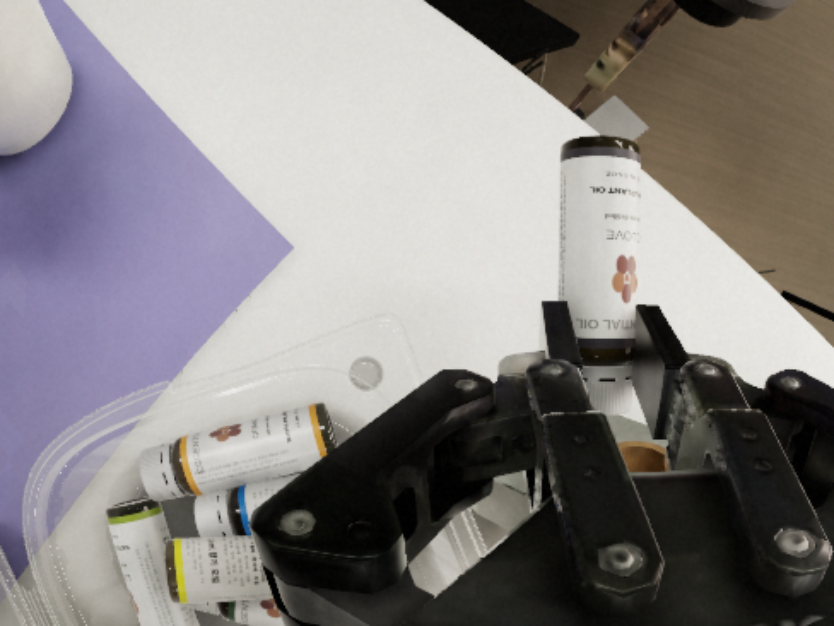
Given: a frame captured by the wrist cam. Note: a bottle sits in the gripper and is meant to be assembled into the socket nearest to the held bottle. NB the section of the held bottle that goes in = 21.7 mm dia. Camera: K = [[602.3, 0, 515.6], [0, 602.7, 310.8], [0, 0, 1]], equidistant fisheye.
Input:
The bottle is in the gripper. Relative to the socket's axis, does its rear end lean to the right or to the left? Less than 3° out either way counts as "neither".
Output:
neither

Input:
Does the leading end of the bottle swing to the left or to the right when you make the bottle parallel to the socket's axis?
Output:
Left

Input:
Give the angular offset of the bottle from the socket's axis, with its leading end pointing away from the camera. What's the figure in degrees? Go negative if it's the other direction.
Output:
-25.2
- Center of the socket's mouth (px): (637, 469)
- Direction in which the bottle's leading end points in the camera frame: [-0.02, 1.00, 0.03]
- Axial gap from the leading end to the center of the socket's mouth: 27.3 mm
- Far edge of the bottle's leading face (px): (597, 403)
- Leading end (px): (595, 409)
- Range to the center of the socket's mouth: 19.9 cm

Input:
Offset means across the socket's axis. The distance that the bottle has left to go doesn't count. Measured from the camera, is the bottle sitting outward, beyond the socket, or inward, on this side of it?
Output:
Inward

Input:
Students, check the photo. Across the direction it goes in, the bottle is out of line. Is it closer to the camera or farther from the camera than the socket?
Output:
Closer
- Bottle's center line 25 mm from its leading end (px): (597, 324)
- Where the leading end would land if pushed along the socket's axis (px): (591, 478)
